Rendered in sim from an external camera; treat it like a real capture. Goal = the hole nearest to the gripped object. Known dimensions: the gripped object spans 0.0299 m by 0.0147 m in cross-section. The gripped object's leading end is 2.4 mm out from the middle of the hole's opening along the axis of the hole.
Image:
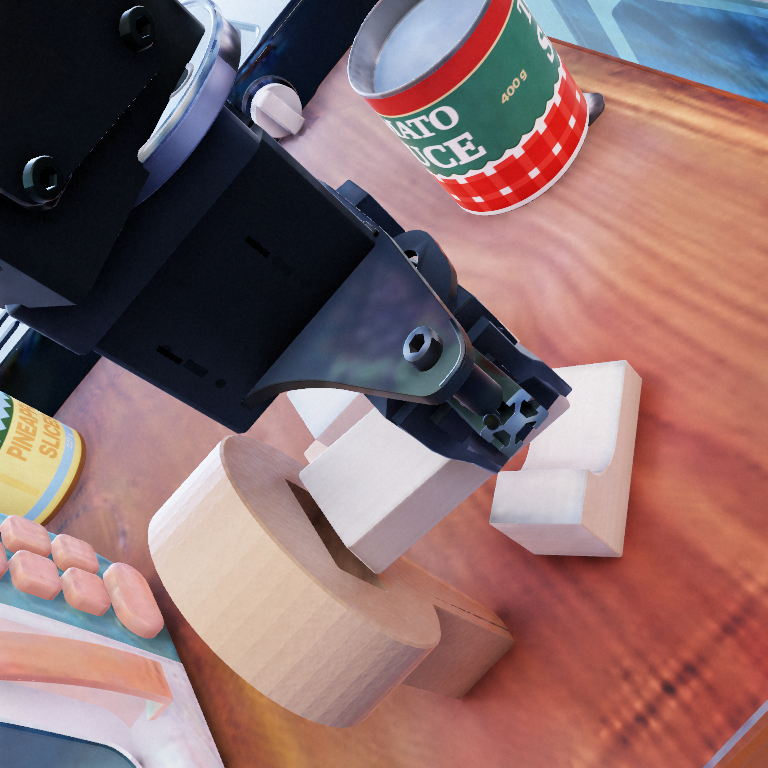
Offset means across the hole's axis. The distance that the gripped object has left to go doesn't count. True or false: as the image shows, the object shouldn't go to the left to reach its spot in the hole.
True

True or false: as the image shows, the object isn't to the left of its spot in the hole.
False

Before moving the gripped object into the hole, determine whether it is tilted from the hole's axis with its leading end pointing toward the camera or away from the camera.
Toward

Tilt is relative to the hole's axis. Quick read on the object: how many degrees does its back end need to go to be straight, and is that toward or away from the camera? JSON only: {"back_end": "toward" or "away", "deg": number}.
{"back_end": "toward", "deg": 9}

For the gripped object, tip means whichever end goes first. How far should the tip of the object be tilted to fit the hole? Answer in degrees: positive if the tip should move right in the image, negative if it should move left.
+6°

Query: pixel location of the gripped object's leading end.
(335, 524)

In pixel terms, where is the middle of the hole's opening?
(334, 533)

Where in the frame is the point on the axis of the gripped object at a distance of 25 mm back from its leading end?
(414, 456)

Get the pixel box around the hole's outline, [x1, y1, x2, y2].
[283, 477, 389, 593]

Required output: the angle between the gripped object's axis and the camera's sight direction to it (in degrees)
84°

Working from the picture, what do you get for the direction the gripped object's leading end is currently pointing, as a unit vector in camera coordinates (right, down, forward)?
[-0.76, 0.65, -0.04]

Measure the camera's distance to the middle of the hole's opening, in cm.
20.9 cm
